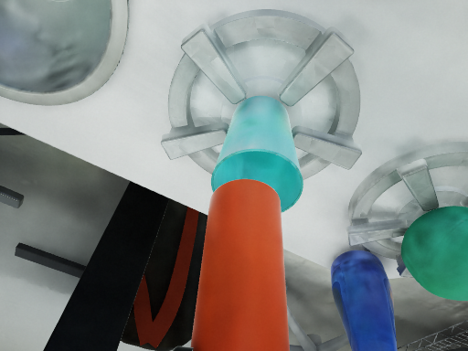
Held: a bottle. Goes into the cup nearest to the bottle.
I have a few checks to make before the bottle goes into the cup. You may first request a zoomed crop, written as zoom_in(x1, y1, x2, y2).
zoom_in(110, 81, 380, 351)
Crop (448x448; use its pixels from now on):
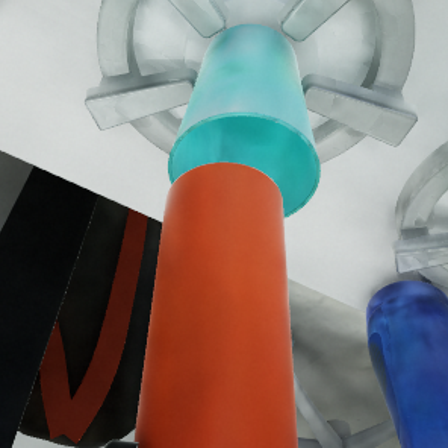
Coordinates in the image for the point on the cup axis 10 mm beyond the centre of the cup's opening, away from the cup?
[241, 197]
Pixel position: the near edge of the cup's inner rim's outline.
[248, 116]
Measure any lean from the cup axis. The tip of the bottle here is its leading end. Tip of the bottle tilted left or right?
Left
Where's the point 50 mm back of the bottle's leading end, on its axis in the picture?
[224, 363]
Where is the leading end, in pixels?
[223, 202]
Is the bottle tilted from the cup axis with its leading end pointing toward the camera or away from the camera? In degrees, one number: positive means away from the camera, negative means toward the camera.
-2
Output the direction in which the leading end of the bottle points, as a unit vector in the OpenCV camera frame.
[0.02, -0.67, 0.74]
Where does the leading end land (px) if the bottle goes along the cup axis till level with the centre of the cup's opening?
[226, 174]
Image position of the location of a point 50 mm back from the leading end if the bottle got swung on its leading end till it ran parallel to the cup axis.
[208, 359]
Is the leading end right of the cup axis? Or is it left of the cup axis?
Left
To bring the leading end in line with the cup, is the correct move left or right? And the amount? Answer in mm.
Right, 5.2 mm
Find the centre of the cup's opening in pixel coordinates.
[242, 174]
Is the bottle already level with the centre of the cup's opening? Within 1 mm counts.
No
